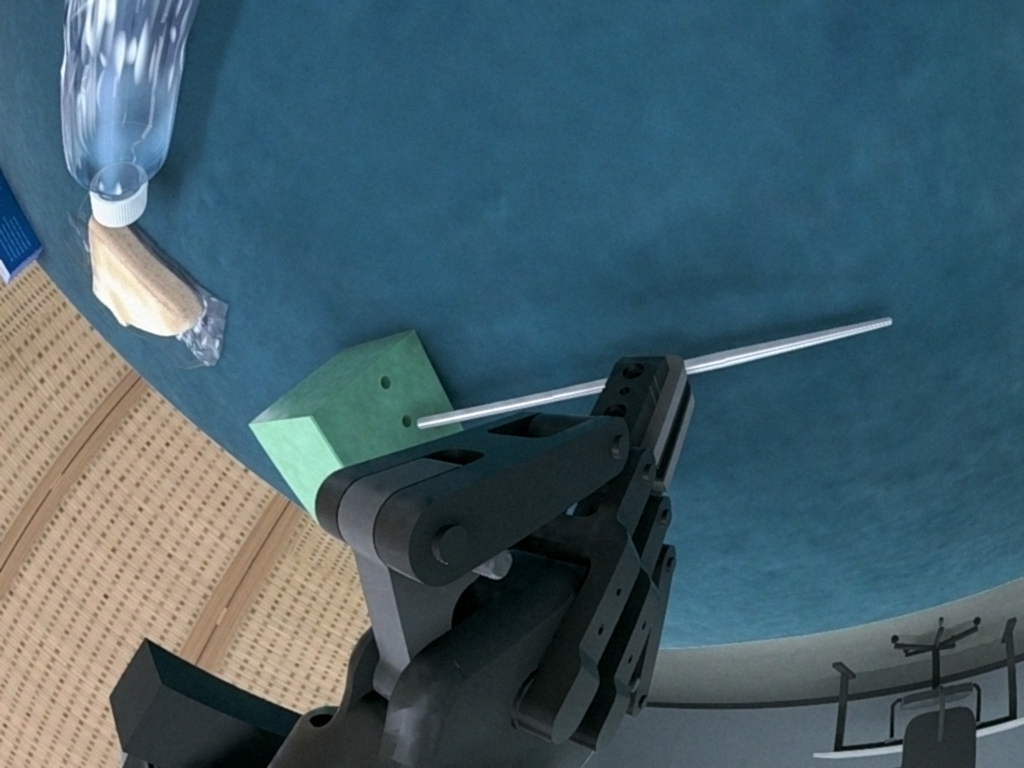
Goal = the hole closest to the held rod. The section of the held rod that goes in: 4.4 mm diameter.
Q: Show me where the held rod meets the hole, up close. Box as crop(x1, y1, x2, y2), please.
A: crop(390, 360, 490, 460)
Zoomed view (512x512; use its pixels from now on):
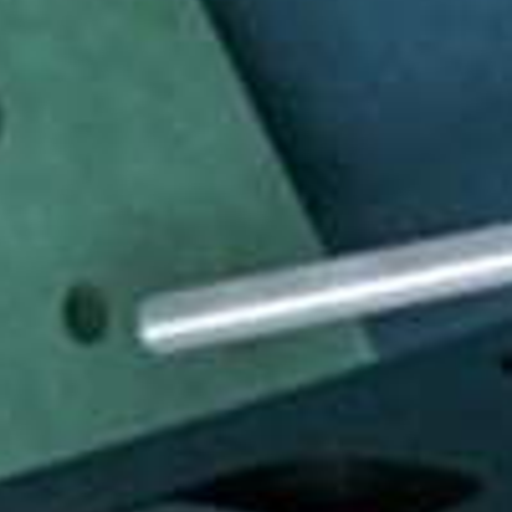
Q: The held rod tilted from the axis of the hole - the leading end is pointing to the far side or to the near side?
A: near side
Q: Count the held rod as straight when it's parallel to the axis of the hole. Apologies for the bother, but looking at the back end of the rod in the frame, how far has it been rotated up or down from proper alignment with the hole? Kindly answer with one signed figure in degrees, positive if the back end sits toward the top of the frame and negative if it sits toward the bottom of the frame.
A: +5°
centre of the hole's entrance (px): (86, 314)
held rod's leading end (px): (151, 326)
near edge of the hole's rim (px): (63, 316)
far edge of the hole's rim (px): (109, 311)
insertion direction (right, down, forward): [-0.84, 0.12, 0.52]
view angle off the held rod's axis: 53°
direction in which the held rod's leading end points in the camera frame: [-0.88, 0.20, 0.42]
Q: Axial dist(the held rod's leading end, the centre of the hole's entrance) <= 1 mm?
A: no
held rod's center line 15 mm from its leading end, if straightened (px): (295, 313)
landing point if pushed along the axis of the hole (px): (91, 332)
